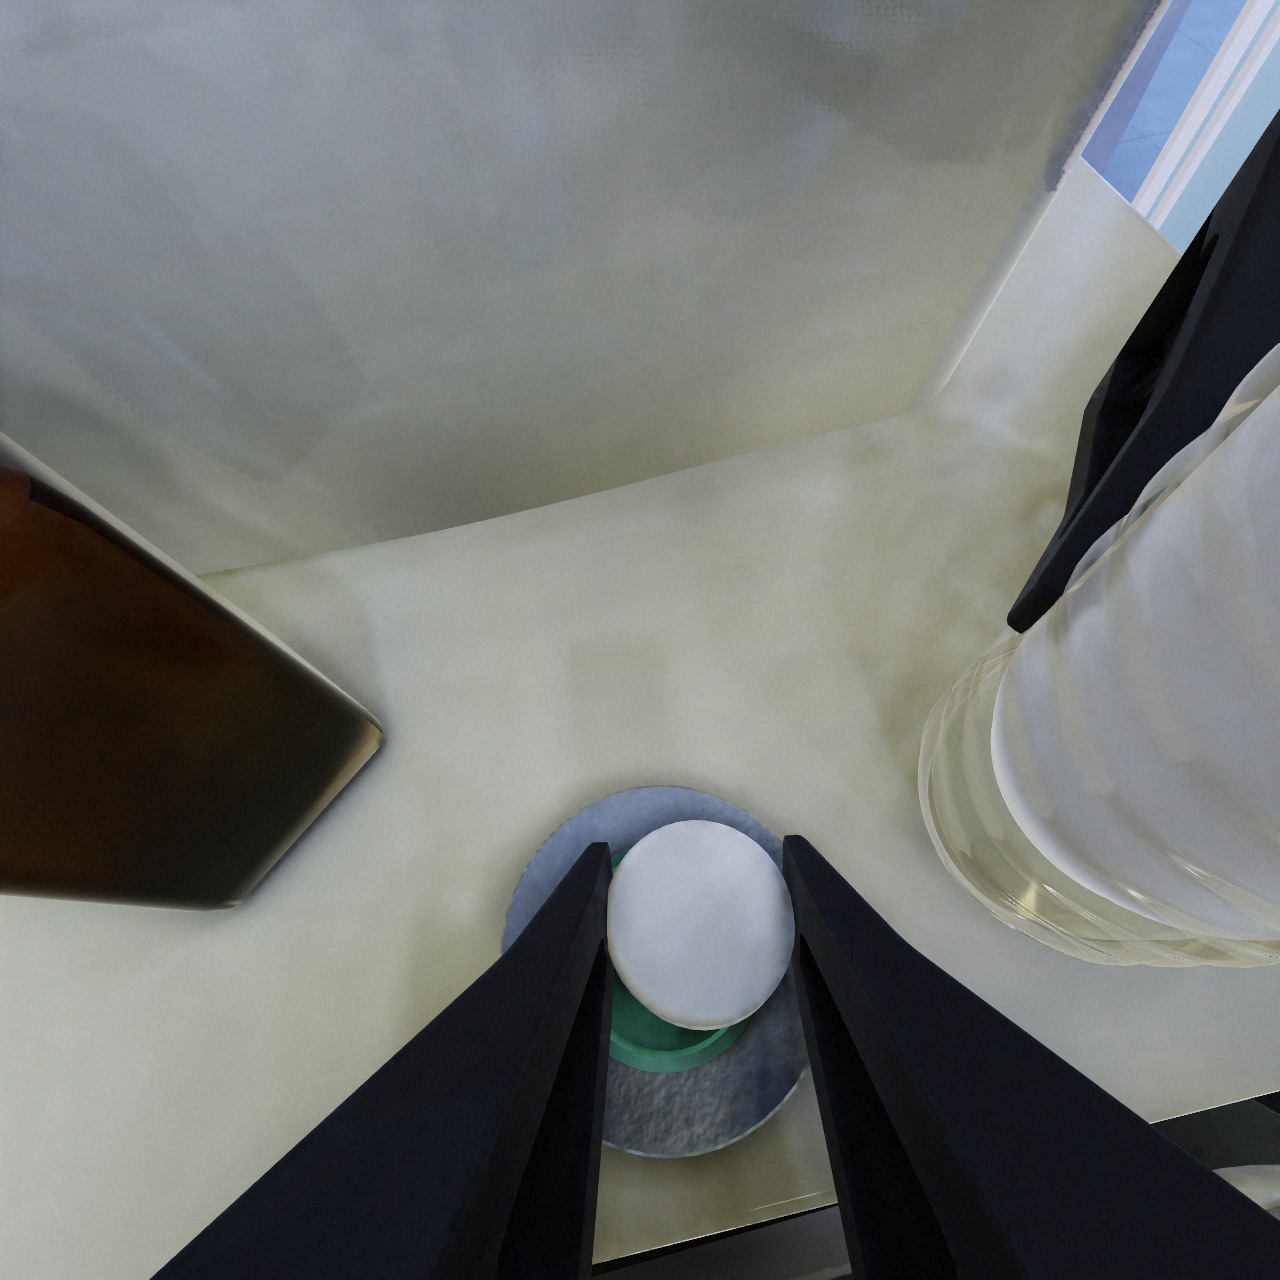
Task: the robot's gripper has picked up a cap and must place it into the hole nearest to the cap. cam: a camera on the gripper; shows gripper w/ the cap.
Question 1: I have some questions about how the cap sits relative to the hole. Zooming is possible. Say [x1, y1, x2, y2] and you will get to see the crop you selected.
[400, 710, 920, 1230]
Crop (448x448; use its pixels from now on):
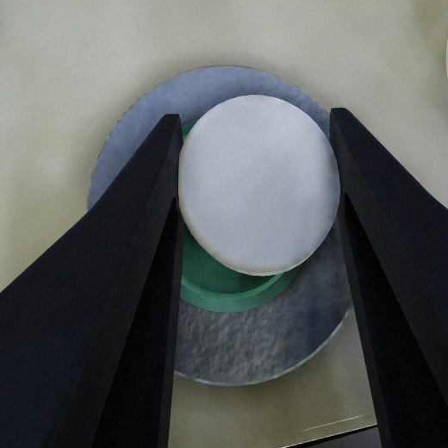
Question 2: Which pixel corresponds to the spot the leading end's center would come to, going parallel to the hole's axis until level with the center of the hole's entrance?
(257, 188)
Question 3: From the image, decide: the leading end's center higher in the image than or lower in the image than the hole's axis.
Higher
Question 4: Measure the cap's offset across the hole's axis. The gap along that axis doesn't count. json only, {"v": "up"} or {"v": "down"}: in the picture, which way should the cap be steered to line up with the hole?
{"v": "down"}
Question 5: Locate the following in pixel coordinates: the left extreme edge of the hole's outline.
(146, 206)
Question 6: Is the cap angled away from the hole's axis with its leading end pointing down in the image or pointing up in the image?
Down
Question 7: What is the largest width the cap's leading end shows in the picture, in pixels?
164 px
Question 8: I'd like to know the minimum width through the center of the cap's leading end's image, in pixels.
149 px
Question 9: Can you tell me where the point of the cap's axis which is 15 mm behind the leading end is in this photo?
(256, 175)
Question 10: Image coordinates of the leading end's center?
(257, 187)
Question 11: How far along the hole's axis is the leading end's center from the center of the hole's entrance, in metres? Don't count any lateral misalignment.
Unclear when looking along the axis: about 0.0000 to 0.0090 m. A look from the side would settle it.
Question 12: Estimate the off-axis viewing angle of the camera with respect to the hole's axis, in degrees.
3°
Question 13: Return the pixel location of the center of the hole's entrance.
(224, 206)
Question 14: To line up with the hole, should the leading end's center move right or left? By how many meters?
Left, 0.0070 m
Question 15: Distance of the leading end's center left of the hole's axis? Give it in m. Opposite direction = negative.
-0.0070
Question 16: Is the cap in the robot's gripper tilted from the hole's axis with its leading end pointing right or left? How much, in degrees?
0°
